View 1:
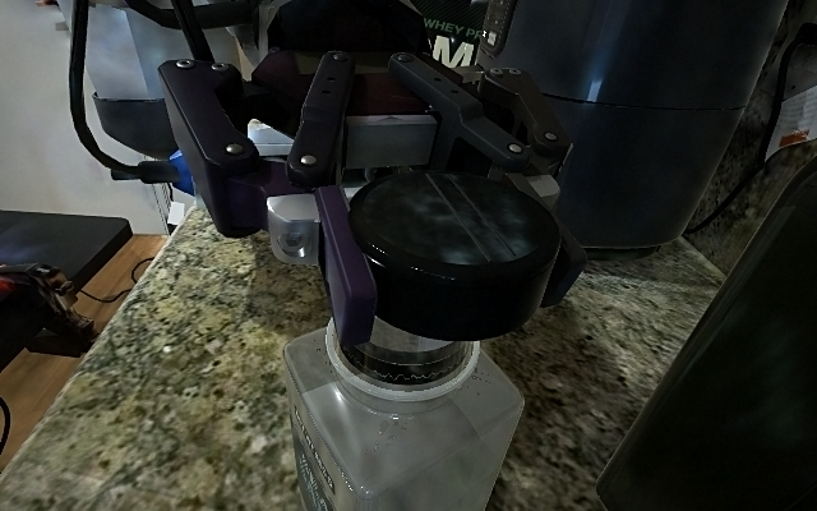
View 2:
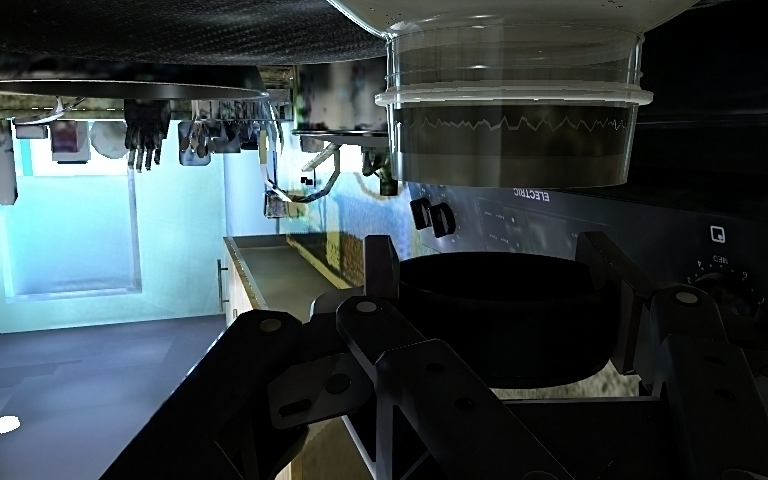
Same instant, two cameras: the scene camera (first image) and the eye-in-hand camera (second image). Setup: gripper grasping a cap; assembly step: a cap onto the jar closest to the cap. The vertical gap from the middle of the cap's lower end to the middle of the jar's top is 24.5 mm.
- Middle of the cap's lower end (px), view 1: (444, 271)
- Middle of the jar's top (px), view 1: (407, 301)
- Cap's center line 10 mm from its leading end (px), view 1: (448, 242)
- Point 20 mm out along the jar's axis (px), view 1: (412, 253)
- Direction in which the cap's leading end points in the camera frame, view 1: [-0.08, 0.82, 0.57]
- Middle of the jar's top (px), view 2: (505, 178)
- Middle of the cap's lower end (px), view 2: (497, 272)
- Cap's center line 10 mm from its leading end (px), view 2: (496, 311)
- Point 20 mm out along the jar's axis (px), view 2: (501, 269)
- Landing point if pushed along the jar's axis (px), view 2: (500, 173)
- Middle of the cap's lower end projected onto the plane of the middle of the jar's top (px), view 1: (434, 333)
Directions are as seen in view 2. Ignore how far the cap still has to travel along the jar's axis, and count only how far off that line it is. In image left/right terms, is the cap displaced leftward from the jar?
Yes
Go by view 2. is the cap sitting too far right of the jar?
no
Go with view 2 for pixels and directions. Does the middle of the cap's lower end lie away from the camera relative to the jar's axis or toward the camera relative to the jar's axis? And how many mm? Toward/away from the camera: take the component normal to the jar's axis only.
16.9 mm away
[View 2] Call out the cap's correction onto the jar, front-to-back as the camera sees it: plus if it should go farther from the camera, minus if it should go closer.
-16.9 mm
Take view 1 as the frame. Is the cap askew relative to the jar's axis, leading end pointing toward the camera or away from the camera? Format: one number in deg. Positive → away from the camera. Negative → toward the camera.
0
